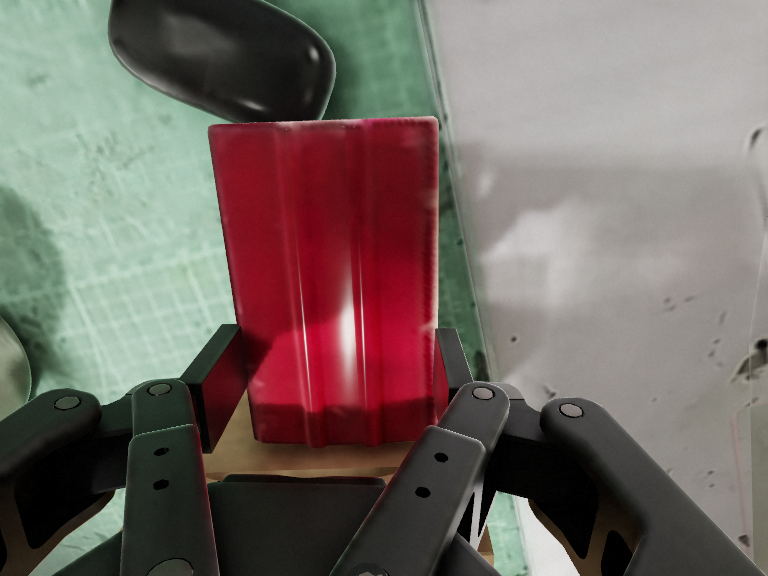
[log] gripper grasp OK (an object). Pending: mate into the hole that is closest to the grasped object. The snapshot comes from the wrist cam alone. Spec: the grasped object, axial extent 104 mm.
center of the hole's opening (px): (301, 478)
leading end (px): (345, 444)
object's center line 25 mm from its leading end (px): (340, 379)
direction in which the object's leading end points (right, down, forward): [0.04, 0.94, 0.35]
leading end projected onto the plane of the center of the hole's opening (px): (345, 449)
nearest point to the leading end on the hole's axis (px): (301, 473)

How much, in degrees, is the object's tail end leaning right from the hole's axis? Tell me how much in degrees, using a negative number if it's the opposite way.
+1

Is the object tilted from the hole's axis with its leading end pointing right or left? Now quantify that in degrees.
1 deg left

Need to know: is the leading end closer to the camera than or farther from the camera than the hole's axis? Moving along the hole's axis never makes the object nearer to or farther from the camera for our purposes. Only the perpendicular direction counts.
farther

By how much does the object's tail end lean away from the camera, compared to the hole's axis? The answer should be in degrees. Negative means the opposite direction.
0
